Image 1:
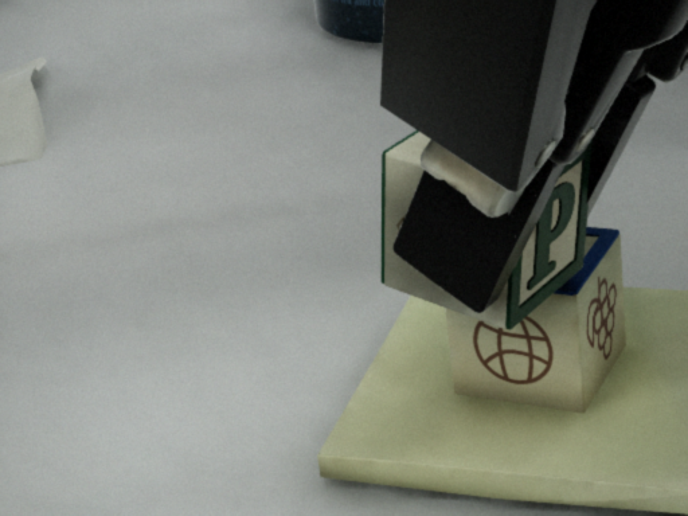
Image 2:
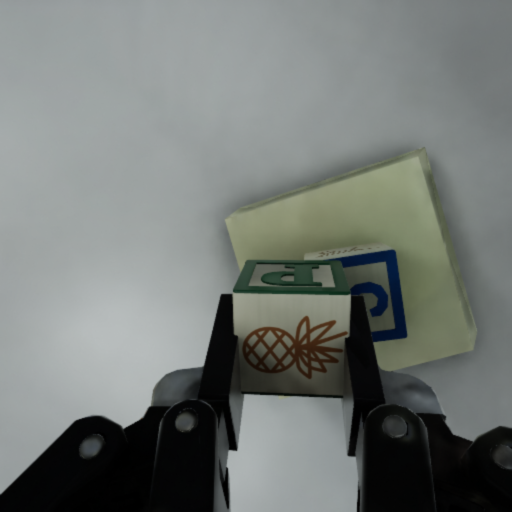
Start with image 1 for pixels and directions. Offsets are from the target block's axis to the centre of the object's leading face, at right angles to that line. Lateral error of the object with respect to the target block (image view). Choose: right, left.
Left

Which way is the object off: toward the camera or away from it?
Toward the camera, 17.4 mm.

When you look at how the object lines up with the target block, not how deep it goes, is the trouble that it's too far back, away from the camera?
No

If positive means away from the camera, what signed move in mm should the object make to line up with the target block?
+17.4 mm

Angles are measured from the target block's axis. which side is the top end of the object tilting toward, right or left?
right

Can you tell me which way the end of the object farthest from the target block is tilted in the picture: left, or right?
Right

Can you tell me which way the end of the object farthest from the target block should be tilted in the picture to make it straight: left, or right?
Left

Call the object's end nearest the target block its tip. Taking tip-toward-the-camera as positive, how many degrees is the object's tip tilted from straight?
-4 degrees

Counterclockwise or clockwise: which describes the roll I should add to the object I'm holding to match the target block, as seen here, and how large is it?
Counterclockwise, 10°.

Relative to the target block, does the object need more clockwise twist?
No.

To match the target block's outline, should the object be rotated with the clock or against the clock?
against
